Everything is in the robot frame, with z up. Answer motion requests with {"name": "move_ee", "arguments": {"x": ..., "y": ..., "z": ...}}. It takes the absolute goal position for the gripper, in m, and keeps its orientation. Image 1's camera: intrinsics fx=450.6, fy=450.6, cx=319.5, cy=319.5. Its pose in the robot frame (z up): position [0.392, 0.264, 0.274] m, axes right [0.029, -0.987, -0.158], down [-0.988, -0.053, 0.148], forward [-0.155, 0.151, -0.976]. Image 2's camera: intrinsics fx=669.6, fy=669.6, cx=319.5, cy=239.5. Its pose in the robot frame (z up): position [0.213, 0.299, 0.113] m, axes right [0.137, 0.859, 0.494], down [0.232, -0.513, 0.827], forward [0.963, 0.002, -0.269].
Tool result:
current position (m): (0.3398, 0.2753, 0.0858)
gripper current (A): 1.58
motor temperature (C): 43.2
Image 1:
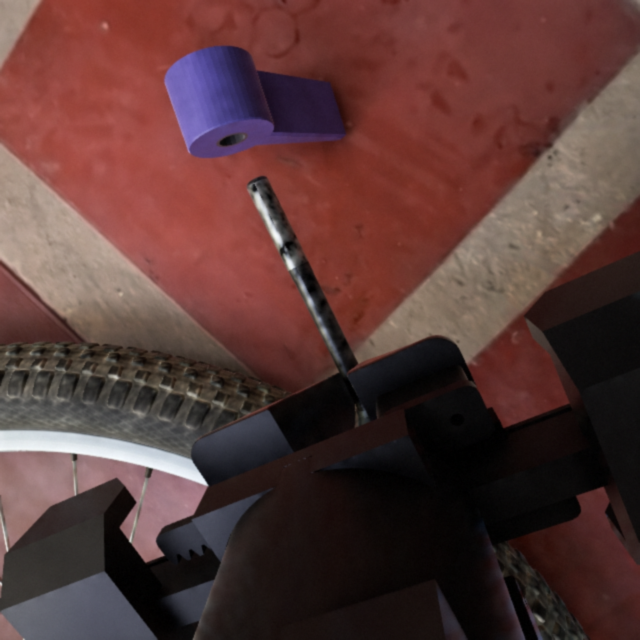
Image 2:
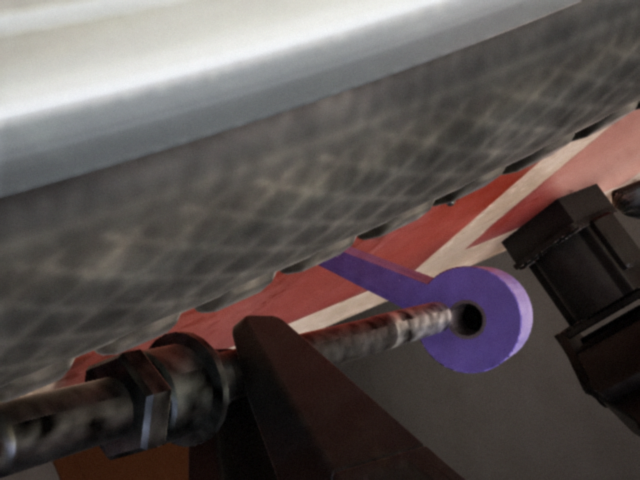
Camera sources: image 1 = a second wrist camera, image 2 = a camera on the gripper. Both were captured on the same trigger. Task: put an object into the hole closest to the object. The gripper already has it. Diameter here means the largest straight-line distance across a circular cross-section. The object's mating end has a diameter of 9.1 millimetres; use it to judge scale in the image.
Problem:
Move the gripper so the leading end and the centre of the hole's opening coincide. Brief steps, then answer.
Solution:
Now at (0.3398, 0.2753, 0.0858)
Move by (0.0144, 0.0082, 0.0040)
x: 0.3398 + 0.0144 = 0.3542
y: 0.2753 + 0.0082 = 0.2835
z: 0.0858 + 0.0040 = 0.0898
Answer: {"name": "move_ee", "arguments": {"x": 0.3542, "y": 0.2835, "z": 0.0898}}
